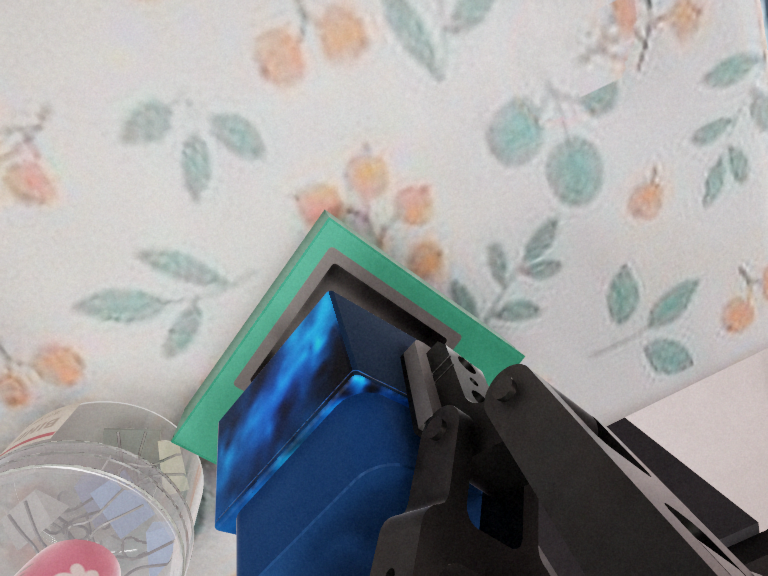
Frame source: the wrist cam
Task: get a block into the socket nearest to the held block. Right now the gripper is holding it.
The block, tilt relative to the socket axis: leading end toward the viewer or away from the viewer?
Toward
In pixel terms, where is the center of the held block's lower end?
(345, 393)
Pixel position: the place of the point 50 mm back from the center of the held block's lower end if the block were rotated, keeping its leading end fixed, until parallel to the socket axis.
(365, 484)
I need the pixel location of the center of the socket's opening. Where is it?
(351, 359)
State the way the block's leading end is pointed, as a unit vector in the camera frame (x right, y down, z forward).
[-0.25, -0.52, 0.82]
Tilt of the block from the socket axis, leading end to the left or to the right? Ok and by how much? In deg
Left, 1 degree
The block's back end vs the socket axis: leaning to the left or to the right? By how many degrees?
Right, 1 degree
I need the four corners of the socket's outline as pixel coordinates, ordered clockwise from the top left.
(333, 262), (448, 339), (366, 446), (248, 381)
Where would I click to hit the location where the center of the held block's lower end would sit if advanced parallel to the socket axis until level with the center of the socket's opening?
(335, 346)
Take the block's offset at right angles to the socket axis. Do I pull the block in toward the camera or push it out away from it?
Push it out away from the camera, 8 mm.
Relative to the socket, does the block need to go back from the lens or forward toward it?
Back from the lens, 8 mm.
